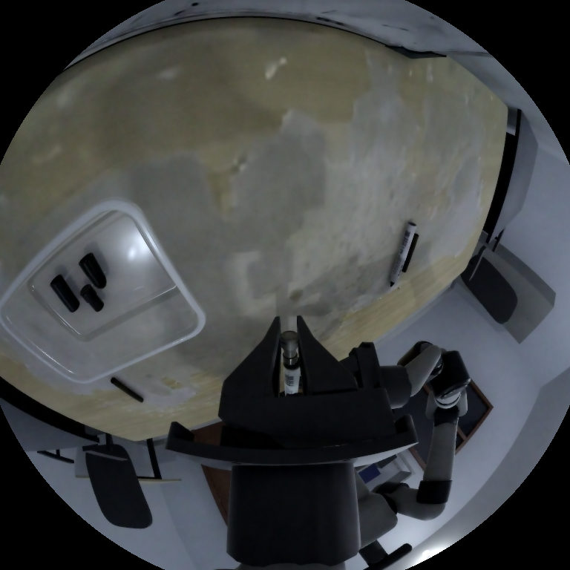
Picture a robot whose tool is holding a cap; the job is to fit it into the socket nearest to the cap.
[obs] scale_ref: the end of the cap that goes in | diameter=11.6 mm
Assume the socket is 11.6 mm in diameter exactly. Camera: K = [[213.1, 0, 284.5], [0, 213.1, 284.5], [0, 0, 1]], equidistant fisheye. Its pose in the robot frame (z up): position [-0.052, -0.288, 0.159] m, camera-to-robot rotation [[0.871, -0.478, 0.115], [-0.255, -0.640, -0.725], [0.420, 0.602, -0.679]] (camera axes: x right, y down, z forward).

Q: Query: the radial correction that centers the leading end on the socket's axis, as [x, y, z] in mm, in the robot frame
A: [1.5, -0.4, 0.3]
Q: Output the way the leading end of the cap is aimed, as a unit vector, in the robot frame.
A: [-0.37, -0.87, 0.33]
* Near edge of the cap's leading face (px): (290, 365)
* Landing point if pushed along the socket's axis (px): (290, 362)
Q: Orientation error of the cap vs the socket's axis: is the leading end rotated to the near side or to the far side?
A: Near side
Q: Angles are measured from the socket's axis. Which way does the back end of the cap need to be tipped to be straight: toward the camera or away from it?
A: The back end needs to be tipped toward the camera.
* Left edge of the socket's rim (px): (284, 362)
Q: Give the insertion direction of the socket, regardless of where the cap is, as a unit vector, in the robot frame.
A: [-0.26, -0.97, 0.00]
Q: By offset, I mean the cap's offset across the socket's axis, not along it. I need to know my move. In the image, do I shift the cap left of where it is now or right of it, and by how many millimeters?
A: Right of it, 1.5 mm
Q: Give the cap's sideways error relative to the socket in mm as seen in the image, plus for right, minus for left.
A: -1.5 mm
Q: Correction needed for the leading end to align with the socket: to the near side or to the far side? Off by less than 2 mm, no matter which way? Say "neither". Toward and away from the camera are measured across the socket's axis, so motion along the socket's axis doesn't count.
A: neither
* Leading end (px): (290, 360)
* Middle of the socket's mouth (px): (292, 362)
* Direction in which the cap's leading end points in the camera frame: [0.03, 0.93, 0.36]
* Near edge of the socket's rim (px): (292, 369)
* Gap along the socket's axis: 4.7 mm
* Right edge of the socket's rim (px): (299, 362)
